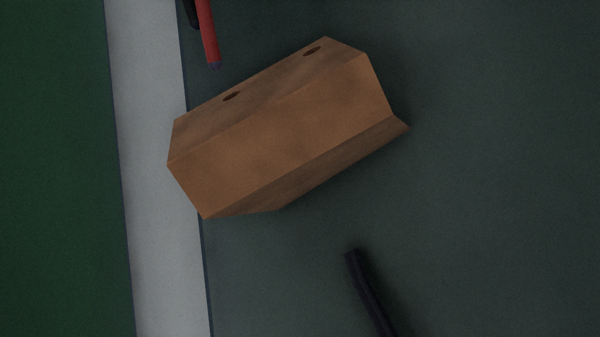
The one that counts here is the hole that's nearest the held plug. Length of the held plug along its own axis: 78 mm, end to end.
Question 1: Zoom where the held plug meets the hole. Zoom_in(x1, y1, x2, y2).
zoom_in(130, 0, 270, 140)
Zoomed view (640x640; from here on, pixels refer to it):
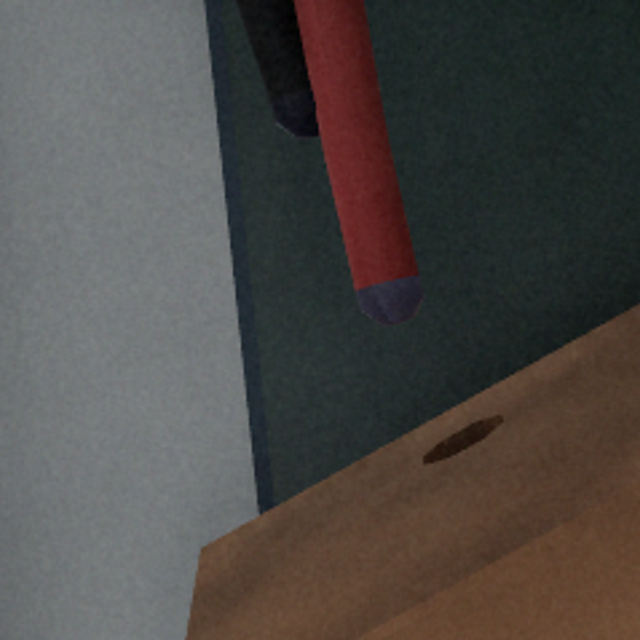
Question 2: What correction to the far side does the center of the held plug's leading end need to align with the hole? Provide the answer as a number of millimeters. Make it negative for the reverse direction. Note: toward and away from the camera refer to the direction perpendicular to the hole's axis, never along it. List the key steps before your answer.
Leading end at [398, 324], hole at [462, 439]
Gap along the axis ≈ 10.2 mm
Pushed straight in, it lands at [465, 439]
Its miss has a component of 0.9 px to the near side
Scale that way ≈ 2.73 px/mm
Offset = 0.9 / 2.73 = 0.3 mm
Answer: +0.3
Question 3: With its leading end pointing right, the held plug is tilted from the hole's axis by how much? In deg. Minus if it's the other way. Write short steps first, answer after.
Leading end at [398, 324]
20 mm back along its center line: [326, 61]
If it were straight, that would be at [258, 83]
The difference has a component of 70.9 px right
At about 13.5 px/mm, that's 70.9 / 13.5 = 5.3 mm
Its tail end leans asin(5.3 / 20) = 15° that way, so its leading end points left
Answer: -15
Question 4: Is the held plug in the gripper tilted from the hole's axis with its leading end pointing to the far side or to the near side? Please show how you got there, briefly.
If it were straight, the held plug would be seen about 81° from end-on
It's seen about 94° from end-on
Its tail end leans 94 - 81 = 13° to the far side, so its leading end points to the near side
Answer: near side
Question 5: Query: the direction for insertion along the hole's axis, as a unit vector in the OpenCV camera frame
[0.45, 0.80, 0.39]
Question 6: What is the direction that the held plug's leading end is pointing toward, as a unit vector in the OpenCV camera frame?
[0.25, 0.96, 0.15]
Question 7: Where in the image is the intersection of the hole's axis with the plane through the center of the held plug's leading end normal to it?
[396, 324]
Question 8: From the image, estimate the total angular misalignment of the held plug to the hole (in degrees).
20
